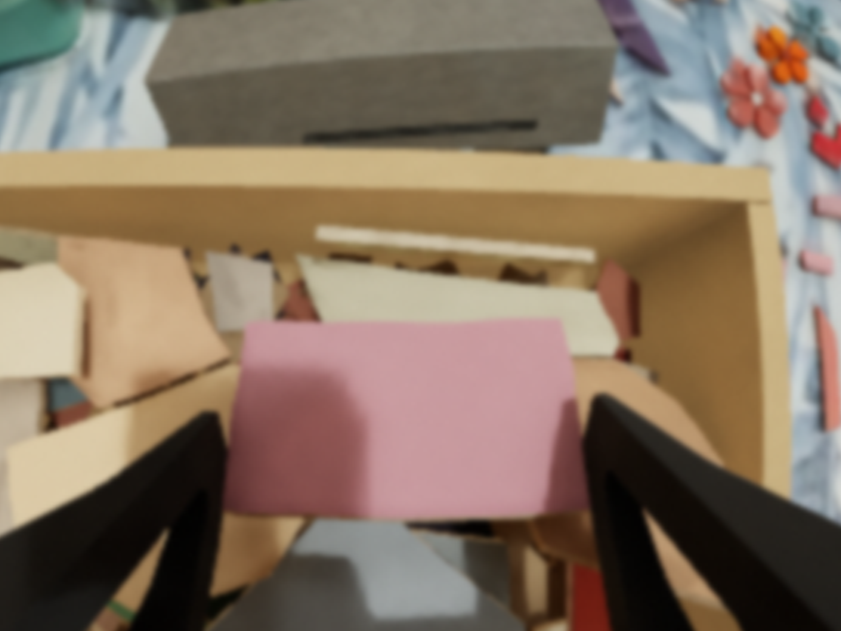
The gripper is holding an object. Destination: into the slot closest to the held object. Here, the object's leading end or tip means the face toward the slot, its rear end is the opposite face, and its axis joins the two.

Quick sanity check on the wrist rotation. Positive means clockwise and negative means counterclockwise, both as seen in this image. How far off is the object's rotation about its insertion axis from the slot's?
4°
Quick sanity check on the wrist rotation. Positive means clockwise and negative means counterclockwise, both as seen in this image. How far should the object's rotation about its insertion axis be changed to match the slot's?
-4°
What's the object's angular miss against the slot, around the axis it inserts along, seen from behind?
4 degrees clockwise
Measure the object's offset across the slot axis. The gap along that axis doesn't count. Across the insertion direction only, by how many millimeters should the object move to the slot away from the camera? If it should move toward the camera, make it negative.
+7 mm
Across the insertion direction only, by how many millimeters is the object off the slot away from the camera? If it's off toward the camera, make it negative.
-7 mm
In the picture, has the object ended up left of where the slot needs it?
Yes
